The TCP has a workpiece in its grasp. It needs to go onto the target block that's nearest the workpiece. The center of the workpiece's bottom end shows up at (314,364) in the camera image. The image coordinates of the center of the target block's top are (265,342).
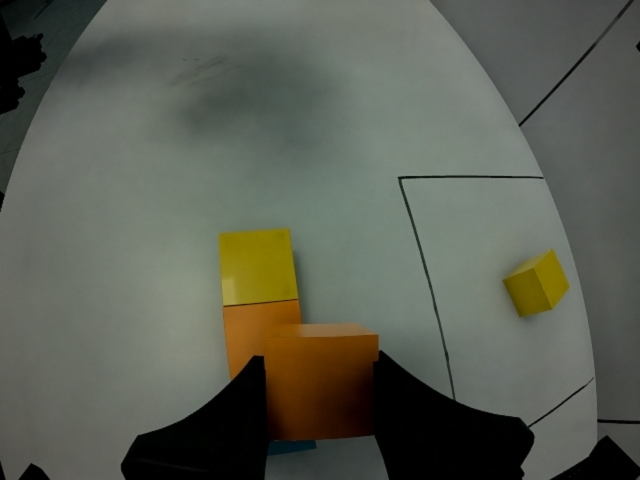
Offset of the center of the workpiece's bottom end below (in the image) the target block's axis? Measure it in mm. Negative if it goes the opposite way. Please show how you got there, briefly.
Lower end at (314,364), target block at (265,342)
Gap along the axis ≈ 10.1 mm
Pushed straight on, it lands at (311,363)
Its miss has a component of 20.4 px down in the image
Scale that way ≈ 1.93 px/mm
Offset = 20.4 / 1.93 = 10.6 mm
So: 10.6

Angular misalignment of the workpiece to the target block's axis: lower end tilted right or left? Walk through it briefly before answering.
Lower end at (314,364)
30 mm back along its center line: (320,383)
If it were straight, that would be at (328,368)
The difference has a component of 8.0 px left
At about 2.58 px/mm, that's 8.0 / 2.58 = 3.1 mm
Its top leans asin(3.1 / 30) = 6° that way, so its lower end points right
So: right

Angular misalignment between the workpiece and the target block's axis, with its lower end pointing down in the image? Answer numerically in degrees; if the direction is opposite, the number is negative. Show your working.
Lower end at (314,364)
30 mm back along its center line: (320,383)
If it were straight, that would be at (328,368)
The difference has a component of 14.6 px down in the image
At about 2.53 px/mm, that's 14.6 / 2.53 = 5.8 mm
Its top leans asin(5.8 / 30) = 11° that way, so its lower end points up in the image
So: -11

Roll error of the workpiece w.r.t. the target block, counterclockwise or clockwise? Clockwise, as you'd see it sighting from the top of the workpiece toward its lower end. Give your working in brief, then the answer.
Across its lower end, its midline runs from (272,364) to (356,362)
Matched to the target block, that would run from (273,369) to (355,358)
So it's rolled about 7° clockwise
So: clockwise
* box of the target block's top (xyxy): [221, 299, 310, 385]
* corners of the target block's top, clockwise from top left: (221,306), (299,299), (310,375), (231,385)
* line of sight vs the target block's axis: 1°
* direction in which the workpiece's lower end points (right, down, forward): [-0.08, 0.17, 0.98]
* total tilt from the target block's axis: 13°
